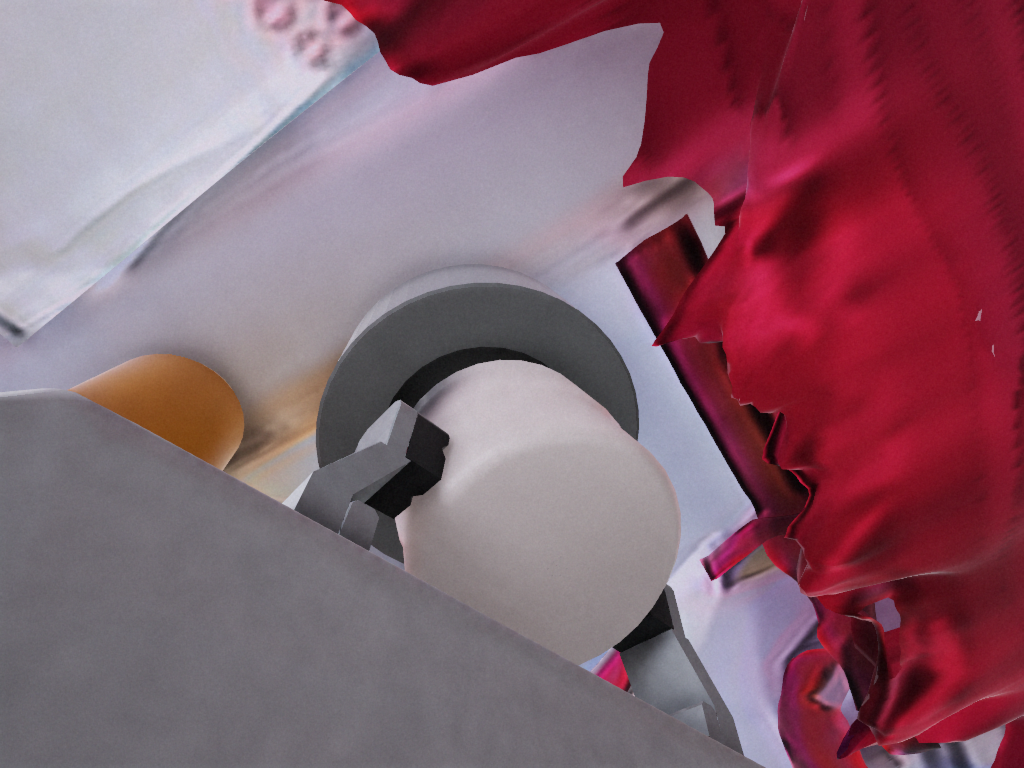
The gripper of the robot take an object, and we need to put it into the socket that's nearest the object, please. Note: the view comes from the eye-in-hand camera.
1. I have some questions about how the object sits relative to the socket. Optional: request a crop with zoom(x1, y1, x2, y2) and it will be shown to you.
zoom(260, 180, 740, 660)
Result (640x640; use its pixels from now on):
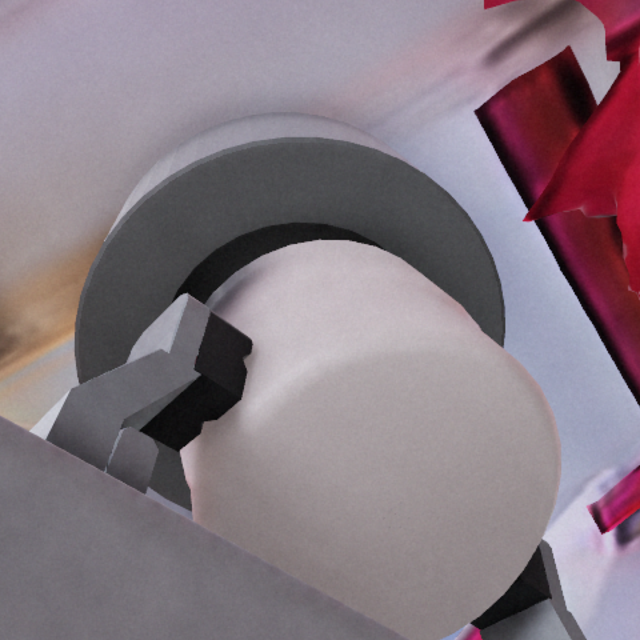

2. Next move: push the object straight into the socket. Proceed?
Not yet. Swing the object's rear end 6.1° to the left, pivoting on its leading end. Move the object 4 mm to the left and 1 mm away from the viewer. Then slide it straight in.

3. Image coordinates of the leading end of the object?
(323, 379)

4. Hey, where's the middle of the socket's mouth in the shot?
(299, 353)

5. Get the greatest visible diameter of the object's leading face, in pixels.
288 px

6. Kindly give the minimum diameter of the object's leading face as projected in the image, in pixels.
255 px

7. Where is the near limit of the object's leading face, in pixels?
(290, 244)

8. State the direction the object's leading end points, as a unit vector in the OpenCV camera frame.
[-0.24, -0.28, 0.93]

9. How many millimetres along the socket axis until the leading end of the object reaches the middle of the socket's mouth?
19 mm

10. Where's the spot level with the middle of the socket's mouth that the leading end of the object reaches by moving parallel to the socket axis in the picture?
(314, 345)

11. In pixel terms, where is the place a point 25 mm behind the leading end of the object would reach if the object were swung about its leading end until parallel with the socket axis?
(338, 436)
